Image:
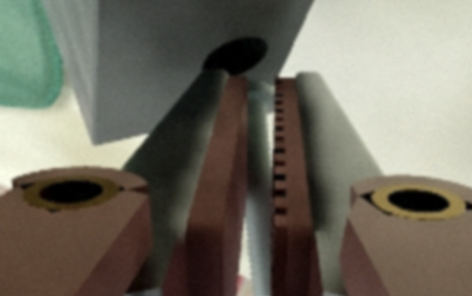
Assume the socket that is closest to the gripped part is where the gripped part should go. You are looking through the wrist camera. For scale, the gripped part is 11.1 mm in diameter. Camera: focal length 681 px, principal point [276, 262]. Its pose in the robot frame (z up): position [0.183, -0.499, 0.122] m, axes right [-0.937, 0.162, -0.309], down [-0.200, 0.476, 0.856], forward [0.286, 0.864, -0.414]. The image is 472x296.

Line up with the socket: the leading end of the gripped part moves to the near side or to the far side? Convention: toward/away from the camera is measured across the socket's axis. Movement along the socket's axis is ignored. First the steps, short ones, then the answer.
Leading end at [246, 87], socket at [235, 58]
Gap along the axis ≈ 4.6 mm
Pushed straight in, it lands at [237, 65]
Its miss has a component of 6.8 px to the far side
Scale that way ≈ 2.83 px/mm
Offset = 6.8 / 2.83 = 2.4 mm
Answer: near side
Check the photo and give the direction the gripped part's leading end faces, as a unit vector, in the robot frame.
[0.36, -0.31, -0.88]
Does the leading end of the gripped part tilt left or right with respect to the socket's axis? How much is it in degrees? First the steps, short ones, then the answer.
Leading end at [246, 87]
30 mm back along its center line: [266, 256]
If it were straight, that would be at [311, 245]
The difference has a component of 46.0 px left
At about 6.1 px/mm, that's 46.0 / 6.1 = 7.5 mm
Its tail end leans asin(7.5 / 30) = 14° that way, so its leading end points right
Answer: 14° right
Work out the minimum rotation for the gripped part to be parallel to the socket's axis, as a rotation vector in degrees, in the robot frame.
[-3, -14, 4]
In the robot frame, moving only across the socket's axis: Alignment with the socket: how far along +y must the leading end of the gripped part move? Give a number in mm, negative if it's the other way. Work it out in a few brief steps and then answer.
Move right ≈ 0.1 mm, along [-0.81, -0.08, -0.59]
Move to the far side ≈ -2.4 mm, along [0.13, 0.94, -0.31]
y: 0.1 × -0.08 + -2.4 × 0.94 = -2.3 mm
Answer: -2.3
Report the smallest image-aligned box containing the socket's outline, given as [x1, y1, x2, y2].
[202, 36, 267, 79]
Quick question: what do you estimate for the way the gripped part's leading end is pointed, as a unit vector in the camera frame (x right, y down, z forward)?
[-0.12, -0.97, 0.20]
